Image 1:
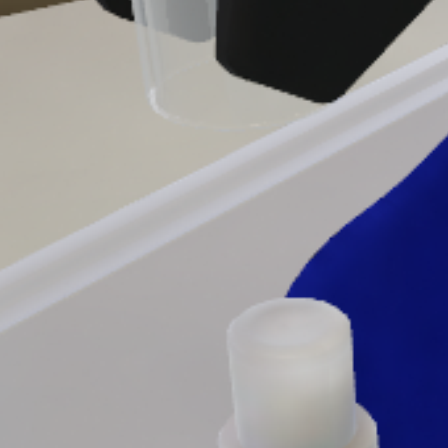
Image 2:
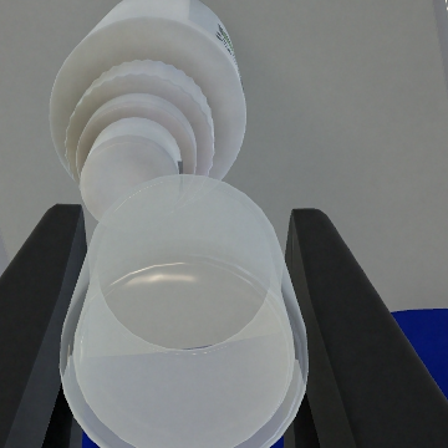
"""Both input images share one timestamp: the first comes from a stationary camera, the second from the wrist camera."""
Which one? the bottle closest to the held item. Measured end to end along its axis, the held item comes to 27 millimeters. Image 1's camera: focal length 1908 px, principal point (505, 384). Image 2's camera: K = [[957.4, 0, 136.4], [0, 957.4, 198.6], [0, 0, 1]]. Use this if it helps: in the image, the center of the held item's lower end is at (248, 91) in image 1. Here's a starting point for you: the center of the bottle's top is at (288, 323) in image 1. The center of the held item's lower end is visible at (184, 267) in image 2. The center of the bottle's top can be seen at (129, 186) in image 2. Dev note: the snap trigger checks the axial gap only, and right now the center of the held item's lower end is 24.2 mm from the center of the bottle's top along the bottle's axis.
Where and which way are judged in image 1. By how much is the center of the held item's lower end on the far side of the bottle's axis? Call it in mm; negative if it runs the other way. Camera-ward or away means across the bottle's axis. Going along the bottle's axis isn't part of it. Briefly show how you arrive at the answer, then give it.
Image 1: leading end at (248, 91), bottle at (288, 323)
Image 2: leading end at (184, 267), bottle at (129, 186)
Let g be the gap along the axis, d the offset away from image 1's camera, and s the offset to the right in image 1
s ≈ -2.1 mm
In image 1 it looks 25.0 mm out along the axis: 0.87 g + 0.49 d = 25.0
In image 2 it looks 8.1 mm across the axis (right is positive): 0.95 d - 0.31 s = 8.1
Solving: g = 24.3 mm, d = 7.8 mm
Final answer: 7.8
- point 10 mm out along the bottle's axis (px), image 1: (281, 242)
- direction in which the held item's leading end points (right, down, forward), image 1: [0.04, 0.85, 0.53]
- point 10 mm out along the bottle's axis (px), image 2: (123, 208)
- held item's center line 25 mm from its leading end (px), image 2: (183, 361)
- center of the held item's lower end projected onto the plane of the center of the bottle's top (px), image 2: (186, 204)
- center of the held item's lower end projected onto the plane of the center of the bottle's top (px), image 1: (266, 291)
